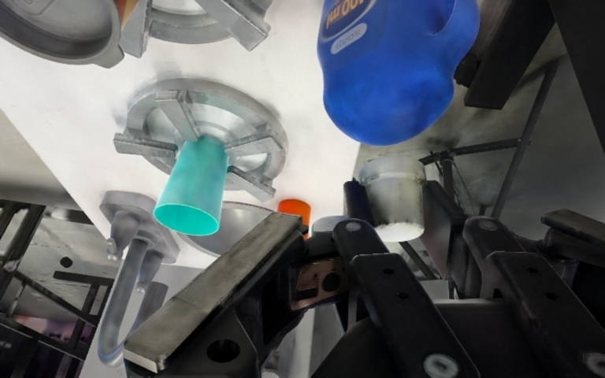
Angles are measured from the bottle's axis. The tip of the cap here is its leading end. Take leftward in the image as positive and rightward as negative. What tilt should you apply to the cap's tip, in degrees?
-4.8°

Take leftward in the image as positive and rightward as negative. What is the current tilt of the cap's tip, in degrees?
4.8°

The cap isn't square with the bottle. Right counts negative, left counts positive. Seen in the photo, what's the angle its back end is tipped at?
-4.8°

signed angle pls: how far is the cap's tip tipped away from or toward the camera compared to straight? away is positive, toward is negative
-6.5°

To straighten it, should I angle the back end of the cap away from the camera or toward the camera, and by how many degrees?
Toward the camera, 6.5 degrees

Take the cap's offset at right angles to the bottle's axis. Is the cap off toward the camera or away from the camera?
away from the camera
